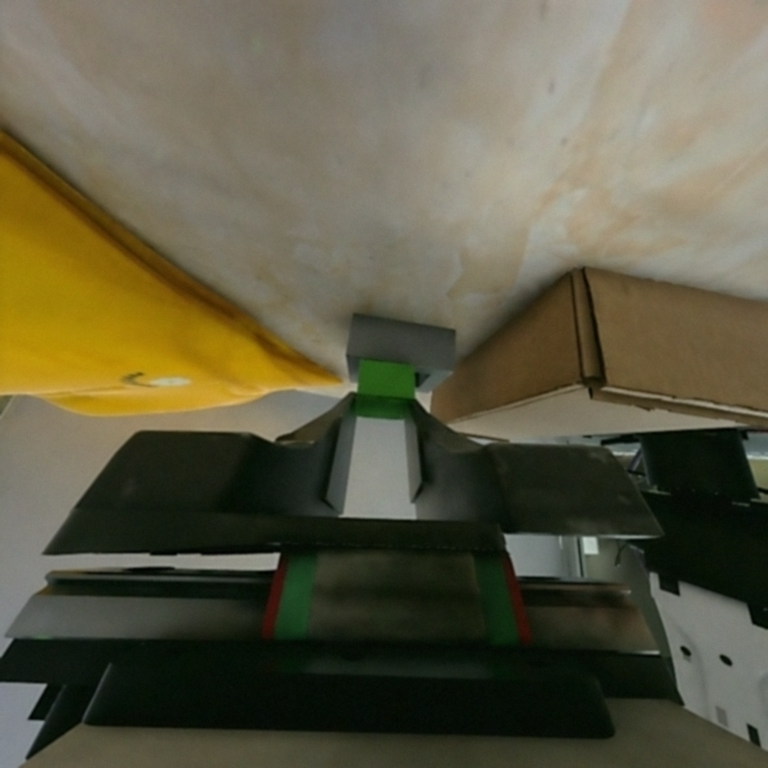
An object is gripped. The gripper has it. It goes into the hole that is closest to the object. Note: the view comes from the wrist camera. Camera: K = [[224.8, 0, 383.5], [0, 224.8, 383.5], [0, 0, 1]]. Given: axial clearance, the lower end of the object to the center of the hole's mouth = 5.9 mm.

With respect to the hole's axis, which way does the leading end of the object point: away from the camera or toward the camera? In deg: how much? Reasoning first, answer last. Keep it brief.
If it were straight, the object would be seen about 71° from end-on
It's seen about 57° from end-on
Its back end leans 71 - 57 = 14° toward the camera, so its leading end points away from the camera
So: away, 14 degrees
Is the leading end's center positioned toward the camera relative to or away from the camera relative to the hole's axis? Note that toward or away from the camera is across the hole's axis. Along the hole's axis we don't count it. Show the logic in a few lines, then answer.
Leading end at (383, 376), hole at (401, 378)
Gap along the axis ≈ 5.9 mm
Pushed straight in, it lands at (384, 368)
Its miss has a component of 8.3 px toward the camera
Scale that way ≈ 0.5 px/mm
Offset = 8.3 / 0.5 = 16.6 mm
So: toward
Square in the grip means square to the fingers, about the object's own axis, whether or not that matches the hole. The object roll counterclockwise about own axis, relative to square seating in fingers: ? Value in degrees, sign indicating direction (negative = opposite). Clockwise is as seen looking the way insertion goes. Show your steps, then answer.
Across its leading end, its midline runs from (358, 374) to (407, 379)
Square in the fingers, that would run from (358, 376) to (408, 377)
So it's rolled about 9° clockwise
So: -9
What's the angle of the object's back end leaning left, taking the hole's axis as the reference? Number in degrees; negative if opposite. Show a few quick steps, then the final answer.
Leading end at (383, 376)
20 mm back along its center line: (382, 404)
If it were straight, that would be at (379, 407)
The difference has a component of 3.1 px right
At about 1.65 px/mm, that's 3.1 / 1.65 = 1.9 mm
Its back end leans asin(1.9 / 20) = 5° that way, so its leading end points left
So: -5
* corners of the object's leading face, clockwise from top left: (360, 359), (413, 365), (402, 391), (357, 386)
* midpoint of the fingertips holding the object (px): (380, 391)
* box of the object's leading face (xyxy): [357, 359, 413, 391]
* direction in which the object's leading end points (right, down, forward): [0.02, -0.86, 0.52]
